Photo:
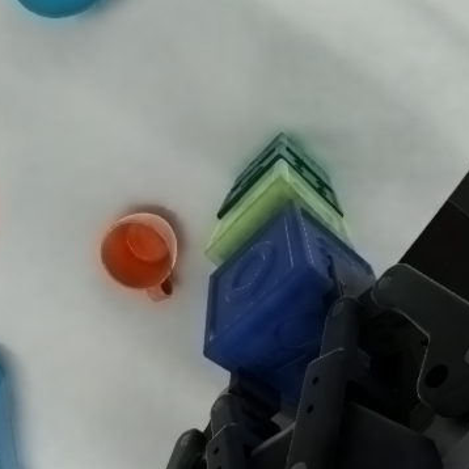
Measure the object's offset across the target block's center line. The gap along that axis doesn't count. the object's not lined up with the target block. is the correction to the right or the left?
to the left
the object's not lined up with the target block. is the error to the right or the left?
to the right
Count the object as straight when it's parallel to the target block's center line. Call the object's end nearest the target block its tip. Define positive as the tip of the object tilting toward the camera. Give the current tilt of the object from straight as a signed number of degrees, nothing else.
10
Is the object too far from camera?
Yes
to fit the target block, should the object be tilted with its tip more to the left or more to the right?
right
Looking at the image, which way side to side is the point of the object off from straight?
Left
